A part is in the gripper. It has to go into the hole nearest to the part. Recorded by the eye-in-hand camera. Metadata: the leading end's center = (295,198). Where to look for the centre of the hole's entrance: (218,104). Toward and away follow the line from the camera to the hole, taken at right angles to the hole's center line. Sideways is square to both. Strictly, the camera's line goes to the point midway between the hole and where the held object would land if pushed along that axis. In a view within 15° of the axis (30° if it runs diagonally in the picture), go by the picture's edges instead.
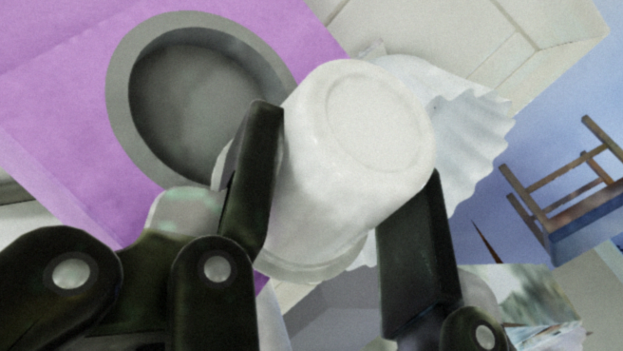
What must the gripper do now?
Swing the part's rear end 11° toward the bottom of the picture, pivoting on its leading end. Move the part 35.0 mm toward the top of the picture. Then guide it straight in.
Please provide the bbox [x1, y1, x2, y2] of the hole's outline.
[127, 27, 291, 187]
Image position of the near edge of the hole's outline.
(144,143)
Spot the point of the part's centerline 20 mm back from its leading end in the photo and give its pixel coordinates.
(325,169)
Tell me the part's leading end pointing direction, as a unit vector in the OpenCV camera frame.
[-0.47, 0.46, 0.75]
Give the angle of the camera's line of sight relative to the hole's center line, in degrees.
33°
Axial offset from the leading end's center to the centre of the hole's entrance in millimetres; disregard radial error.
5.8 mm
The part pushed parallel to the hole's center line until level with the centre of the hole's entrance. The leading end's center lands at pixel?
(284,202)
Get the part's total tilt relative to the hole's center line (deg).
11°
